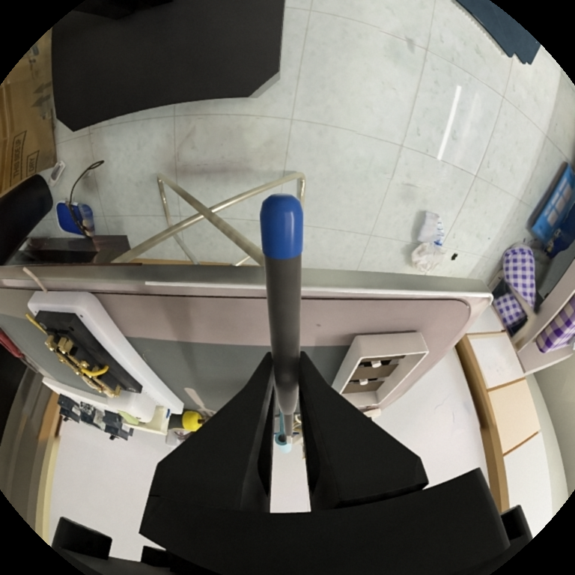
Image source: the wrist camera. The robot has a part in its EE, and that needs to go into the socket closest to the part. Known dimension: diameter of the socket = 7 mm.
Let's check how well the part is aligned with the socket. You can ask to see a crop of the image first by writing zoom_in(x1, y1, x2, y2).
zoom_in(230, 390, 330, 490)
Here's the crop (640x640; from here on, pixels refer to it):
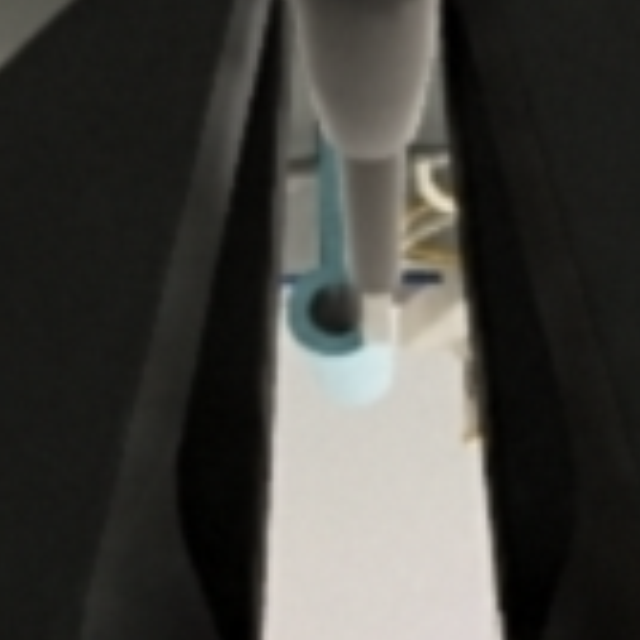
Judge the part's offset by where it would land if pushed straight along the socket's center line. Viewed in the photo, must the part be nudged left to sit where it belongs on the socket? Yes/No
Yes
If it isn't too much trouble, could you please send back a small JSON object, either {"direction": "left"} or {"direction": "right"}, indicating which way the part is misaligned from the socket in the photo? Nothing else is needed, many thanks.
{"direction": "right"}
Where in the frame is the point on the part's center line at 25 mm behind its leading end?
(375, 283)
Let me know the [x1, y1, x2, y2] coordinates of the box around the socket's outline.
[308, 285, 361, 334]
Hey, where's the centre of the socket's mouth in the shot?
(335, 310)
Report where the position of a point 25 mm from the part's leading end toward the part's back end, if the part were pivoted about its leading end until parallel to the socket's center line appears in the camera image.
(372, 310)
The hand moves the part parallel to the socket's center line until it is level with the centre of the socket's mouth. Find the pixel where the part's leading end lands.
(378, 346)
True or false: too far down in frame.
True
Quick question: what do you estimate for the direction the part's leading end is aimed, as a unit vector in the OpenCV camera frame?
[0.02, 0.81, 0.59]
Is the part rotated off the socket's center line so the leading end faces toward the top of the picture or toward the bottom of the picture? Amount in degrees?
8.0° down
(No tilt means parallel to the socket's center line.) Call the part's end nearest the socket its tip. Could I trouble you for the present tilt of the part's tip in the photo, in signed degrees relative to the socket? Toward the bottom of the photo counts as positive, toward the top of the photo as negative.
+8.0°
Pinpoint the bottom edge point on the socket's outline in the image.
(334, 334)
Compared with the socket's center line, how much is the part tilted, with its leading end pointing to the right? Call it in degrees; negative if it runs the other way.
-0.8
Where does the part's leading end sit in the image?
(377, 342)
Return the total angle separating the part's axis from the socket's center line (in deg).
8.1
